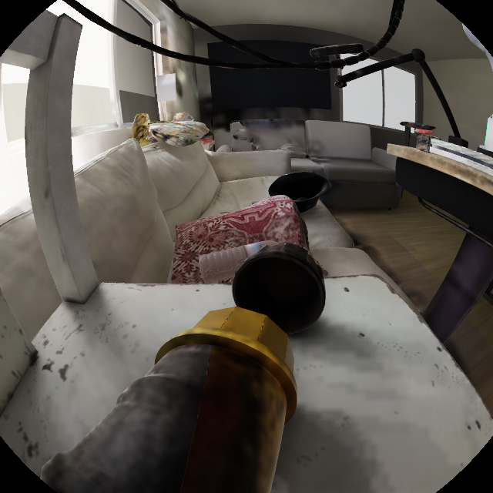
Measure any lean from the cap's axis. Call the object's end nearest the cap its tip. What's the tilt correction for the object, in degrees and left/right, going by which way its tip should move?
2° right
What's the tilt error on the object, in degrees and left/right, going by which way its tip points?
2° left
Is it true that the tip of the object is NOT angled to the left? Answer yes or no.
no
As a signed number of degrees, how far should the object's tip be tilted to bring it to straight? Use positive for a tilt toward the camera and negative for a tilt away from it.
+15°
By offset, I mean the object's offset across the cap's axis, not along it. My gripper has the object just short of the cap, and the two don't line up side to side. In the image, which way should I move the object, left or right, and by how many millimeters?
Right, 4.2 mm
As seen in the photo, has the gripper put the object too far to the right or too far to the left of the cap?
It has put it too far to the left.
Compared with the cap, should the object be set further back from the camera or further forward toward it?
Further forward
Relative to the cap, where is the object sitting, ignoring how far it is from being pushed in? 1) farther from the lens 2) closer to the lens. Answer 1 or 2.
1
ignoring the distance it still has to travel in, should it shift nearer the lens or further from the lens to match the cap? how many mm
nearer the lens, 8.9 mm
